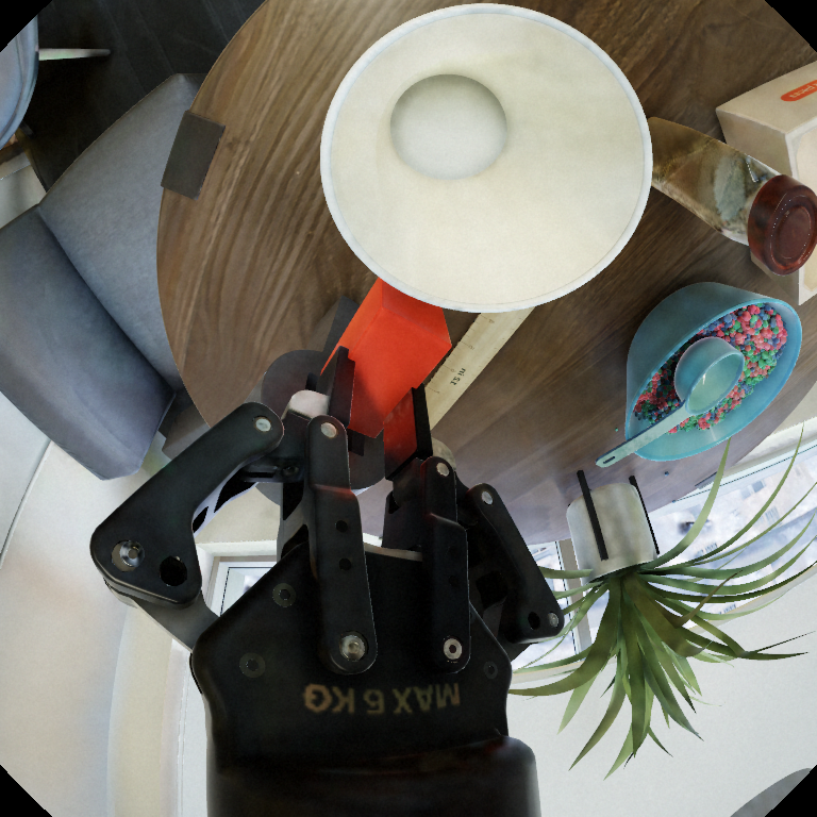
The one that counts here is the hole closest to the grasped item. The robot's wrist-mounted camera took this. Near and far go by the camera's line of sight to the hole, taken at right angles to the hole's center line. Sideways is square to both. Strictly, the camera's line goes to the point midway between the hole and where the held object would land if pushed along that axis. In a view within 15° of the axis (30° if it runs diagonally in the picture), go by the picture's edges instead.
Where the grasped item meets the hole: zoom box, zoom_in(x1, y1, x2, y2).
zoom_in(260, 250, 490, 480)
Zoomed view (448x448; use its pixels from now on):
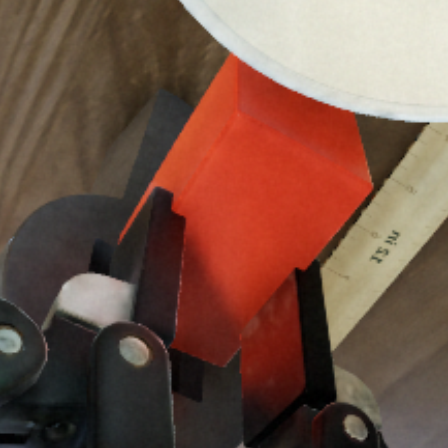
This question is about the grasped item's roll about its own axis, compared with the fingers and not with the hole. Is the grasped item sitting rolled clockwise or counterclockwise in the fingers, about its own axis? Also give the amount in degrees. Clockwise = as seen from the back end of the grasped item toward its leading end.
clockwise, 1°
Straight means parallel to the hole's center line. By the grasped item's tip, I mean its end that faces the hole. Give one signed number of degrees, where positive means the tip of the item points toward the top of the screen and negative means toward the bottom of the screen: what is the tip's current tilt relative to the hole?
-8
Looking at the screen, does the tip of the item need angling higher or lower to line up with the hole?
Higher
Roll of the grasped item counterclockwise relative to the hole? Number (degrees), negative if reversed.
-2
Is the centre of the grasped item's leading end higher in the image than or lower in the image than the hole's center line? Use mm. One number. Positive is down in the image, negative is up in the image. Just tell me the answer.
0
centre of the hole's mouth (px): [146, 318]
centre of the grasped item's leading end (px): [169, 300]
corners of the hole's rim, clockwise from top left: [95, 236], [207, 297], [201, 404], [72, 345]
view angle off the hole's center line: 47°
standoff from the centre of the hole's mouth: 9 mm
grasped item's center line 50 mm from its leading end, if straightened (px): [318, 168]
